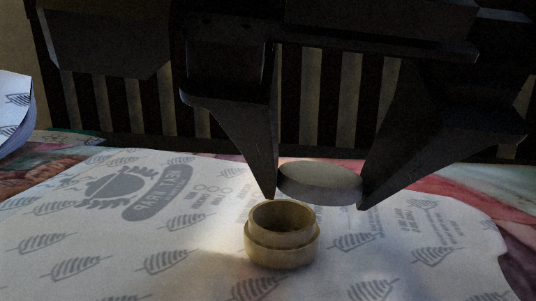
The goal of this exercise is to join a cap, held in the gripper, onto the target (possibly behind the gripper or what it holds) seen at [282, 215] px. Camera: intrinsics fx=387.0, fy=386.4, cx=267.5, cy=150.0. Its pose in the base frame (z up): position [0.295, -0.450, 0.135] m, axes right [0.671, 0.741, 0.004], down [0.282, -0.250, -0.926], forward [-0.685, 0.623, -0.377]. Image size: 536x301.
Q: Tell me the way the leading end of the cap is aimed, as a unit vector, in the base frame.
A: [0.02, -0.17, -0.99]
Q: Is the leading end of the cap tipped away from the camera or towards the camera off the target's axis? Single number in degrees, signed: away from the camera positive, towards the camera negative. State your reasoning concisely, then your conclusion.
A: If it were straight, the cap would be seen about 62° from end-on
It's seen about 71° from end-on
Its top leans 71 - 62 = 9° away from the camera, so its leading end points towards the camera
Answer: -9
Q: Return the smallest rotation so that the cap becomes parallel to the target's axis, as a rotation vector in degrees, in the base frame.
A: [10, 1, 0]
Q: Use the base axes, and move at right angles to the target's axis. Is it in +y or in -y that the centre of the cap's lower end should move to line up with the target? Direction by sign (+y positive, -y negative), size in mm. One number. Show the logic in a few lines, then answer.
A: Move right ≈ -16.7 mm, along [0.74, 0.67, 0.00]
Move away from the camera ≈ 6.6 mm, along [-0.67, 0.74, 0.00]
y: -16.7 × 0.67 + 6.6 × 0.74 = -6.3 mm
Answer: -6.3
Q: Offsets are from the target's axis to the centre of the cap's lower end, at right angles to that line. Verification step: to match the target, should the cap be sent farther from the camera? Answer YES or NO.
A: YES
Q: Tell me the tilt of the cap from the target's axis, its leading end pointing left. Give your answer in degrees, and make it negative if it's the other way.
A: +6
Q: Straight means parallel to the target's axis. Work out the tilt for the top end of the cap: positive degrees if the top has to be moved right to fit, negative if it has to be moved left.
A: -6°
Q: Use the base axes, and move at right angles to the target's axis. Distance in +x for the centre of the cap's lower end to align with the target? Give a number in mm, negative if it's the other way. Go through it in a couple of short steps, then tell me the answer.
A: Move right ≈ -16.7 mm, along [0.74, 0.67, 0.00]
Move away from the camera ≈ 6.6 mm, along [-0.67, 0.74, 0.00]
x: -16.7 × 0.74 + 6.6 × -0.67 = -16.8 mm
Answer: -16.8
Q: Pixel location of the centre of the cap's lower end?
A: [318, 189]
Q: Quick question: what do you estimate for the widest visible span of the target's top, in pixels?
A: 68 px
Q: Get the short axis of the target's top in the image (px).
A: 36 px
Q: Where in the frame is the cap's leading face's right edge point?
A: [360, 195]
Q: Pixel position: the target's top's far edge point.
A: [283, 198]
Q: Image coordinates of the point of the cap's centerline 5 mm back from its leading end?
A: [319, 179]
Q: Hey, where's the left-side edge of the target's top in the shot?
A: [248, 213]
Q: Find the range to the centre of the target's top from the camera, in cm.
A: 19.6 cm
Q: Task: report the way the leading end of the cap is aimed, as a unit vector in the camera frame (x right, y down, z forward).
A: [-0.11, 0.96, 0.25]
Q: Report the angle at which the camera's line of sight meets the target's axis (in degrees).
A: 58°
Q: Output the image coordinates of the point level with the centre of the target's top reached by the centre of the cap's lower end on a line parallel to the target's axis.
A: [315, 224]
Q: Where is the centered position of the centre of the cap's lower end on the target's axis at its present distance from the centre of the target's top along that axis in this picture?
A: [282, 181]
